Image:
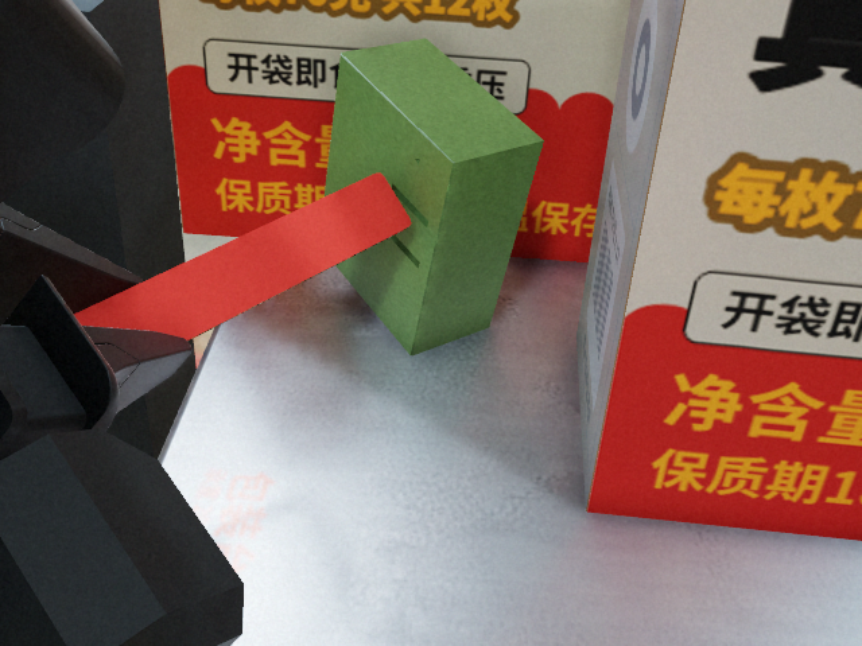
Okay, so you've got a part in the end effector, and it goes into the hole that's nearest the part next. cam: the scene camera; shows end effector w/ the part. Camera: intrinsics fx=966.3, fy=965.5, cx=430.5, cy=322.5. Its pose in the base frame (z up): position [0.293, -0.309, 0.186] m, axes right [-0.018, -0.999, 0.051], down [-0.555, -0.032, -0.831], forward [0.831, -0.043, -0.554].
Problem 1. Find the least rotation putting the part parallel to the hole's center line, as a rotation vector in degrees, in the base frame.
[7, 5, -5]

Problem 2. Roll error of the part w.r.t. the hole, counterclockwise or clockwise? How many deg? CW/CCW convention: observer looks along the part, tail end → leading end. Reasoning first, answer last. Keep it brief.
Across its leading end, its midline runs from (380,172) to (412,224)
Matched to the hole, that would run from (376,182) to (416,215)
So it's rolled about 31° clockwise
Answer: Clockwise, 31 degrees

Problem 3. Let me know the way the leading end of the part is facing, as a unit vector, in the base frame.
[0.63, -0.76, 0.14]

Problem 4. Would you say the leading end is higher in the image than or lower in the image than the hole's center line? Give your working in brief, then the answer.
Leading end at (396,198), hole at (409,205)
Gap along the axis ≈ 4.1 mm
Pushed straight in, it lands at (407,195)
Its miss has a component of 10.0 px up in the image
Scale that way ≈ 3.35 px/mm
Offset = 10.0 / 3.35 = 3.0 mm
Answer: Higher

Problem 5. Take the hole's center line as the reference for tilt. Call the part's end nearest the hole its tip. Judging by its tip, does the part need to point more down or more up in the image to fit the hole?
down

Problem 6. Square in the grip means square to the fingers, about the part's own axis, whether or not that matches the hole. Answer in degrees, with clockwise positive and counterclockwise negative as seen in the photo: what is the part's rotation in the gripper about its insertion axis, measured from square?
+18°

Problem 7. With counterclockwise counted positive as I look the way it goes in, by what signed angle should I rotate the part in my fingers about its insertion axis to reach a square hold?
18°
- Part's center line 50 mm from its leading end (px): (254,268)
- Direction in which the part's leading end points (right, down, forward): [0.76, -0.44, 0.48]
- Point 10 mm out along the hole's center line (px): (381,213)
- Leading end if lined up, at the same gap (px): (398,208)
